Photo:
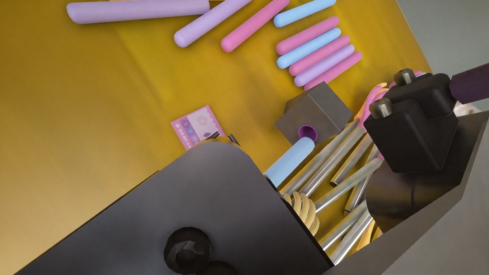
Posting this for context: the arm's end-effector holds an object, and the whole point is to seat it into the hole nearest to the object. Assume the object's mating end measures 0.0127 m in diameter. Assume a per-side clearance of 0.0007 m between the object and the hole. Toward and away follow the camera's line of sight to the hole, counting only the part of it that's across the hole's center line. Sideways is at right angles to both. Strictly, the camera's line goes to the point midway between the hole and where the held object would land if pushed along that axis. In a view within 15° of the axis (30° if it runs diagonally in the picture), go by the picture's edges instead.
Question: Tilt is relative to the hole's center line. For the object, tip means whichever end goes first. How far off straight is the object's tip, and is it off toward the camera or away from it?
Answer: 17°, toward the camera

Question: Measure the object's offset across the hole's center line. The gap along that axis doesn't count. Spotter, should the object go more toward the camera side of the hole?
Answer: Yes

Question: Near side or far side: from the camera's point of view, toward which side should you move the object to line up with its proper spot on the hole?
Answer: Near side

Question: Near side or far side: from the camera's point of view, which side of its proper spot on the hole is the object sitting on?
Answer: Far side

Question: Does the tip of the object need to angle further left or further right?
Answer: Further left

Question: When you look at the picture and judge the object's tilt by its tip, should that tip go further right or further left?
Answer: The tip should go further left.

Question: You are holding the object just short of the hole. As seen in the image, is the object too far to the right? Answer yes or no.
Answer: Yes
